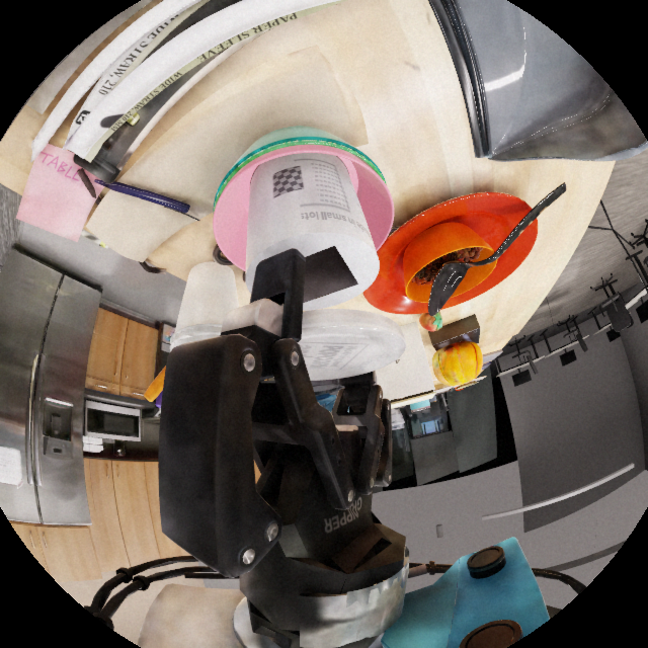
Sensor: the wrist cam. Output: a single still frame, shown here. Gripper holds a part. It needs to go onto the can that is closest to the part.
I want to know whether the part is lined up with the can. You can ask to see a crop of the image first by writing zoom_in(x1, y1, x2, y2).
zoom_in(200, 180, 440, 420)
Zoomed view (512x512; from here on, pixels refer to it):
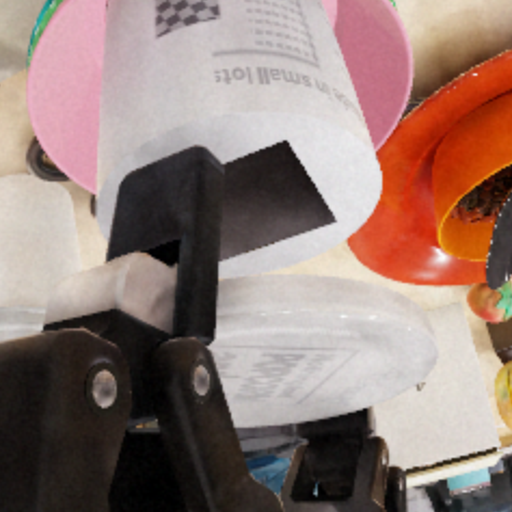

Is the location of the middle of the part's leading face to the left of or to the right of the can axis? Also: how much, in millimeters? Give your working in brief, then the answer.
Leading end at (262, 356), can at (241, 213)
Gap along the axis ≈ 38.5 mm
Pushed straight on, it lands at (239, 216)
Its miss has a component of 2.2 px left
Scale that way ≈ 3.87 px/mm
Offset = 2.2 / 3.87 = 0.6 mm
So: left, 0.6 mm

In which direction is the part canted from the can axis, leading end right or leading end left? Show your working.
Leading end at (262, 356)
10 mm back along its center line: (265, 397)
If it were straight, that would be at (269, 397)
The difference has a component of 3.8 px left
At about 4.49 px/mm, that's 3.8 / 4.49 = 0.8 mm
Its rear end leans asin(0.8 / 10) = 5° that way, so its leading end points right
So: right

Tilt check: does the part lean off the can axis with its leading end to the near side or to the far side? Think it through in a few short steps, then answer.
If it were straight, the part would be seen about 71° from end-on
It's seen about 69° from end-on
Its rear end leans 71 - 69 = 2° to the near side, so its leading end points to the far side
So: far side

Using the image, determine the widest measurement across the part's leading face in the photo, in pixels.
341 px

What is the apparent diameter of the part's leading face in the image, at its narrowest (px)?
128 px

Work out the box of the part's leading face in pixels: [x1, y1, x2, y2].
[91, 273, 431, 402]

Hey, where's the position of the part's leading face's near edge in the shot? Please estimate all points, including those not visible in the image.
(249, 273)

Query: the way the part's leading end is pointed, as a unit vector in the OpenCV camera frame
[-0.07, -0.90, 0.43]

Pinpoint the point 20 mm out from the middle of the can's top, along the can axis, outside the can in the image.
(252, 281)

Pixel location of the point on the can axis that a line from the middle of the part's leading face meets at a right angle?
(264, 353)
